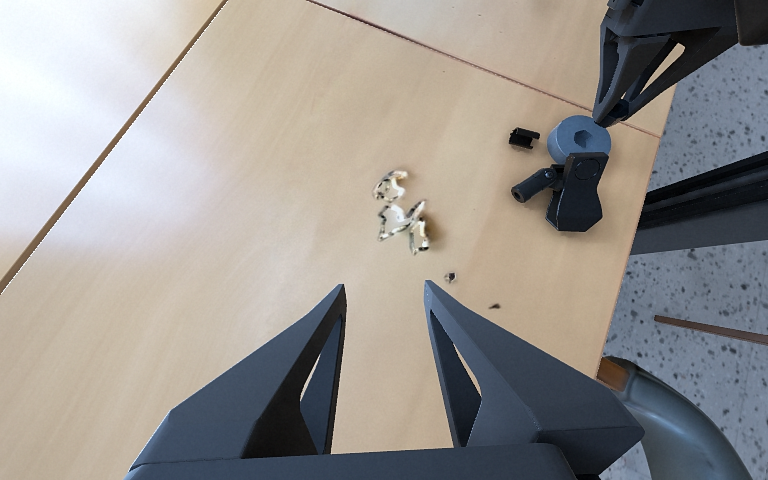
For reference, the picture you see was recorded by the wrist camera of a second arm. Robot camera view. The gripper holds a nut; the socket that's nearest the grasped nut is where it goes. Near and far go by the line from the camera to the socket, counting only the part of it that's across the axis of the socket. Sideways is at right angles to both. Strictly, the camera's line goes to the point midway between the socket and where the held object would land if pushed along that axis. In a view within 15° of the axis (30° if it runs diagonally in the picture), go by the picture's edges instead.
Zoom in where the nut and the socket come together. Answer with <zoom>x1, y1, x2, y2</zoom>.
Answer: <zoom>550, 100, 650, 200</zoom>
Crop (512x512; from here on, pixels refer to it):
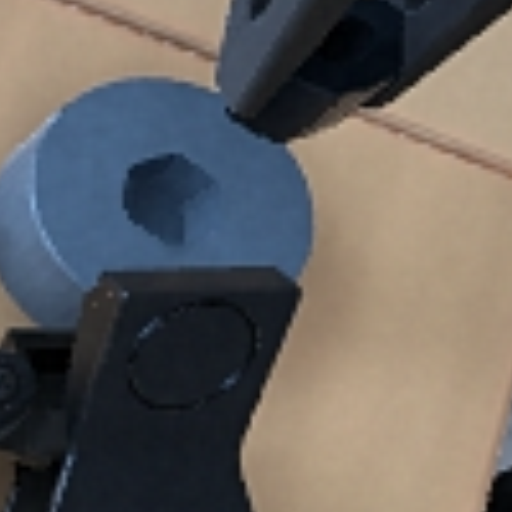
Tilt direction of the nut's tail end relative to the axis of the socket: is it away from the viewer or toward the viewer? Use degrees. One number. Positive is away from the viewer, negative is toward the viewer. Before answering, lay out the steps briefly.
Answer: If it were straight, the nut would be seen about 54° from end-on
It's seen about 41° from end-on
Its tail end leans 54 - 41 = 13° toward the viewer, so its leading end points away from the viewer
Final answer: -13
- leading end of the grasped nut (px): [284, 95]
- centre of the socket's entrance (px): [173, 199]
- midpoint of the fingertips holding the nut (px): [294, 99]
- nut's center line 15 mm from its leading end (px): [342, 43]
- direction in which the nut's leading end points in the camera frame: [0.24, 0.12, 0.96]
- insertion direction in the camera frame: [0.00, 0.19, 0.98]
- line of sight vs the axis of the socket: 50°
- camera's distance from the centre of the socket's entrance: 36.4 cm
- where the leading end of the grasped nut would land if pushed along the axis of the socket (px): [151, 194]
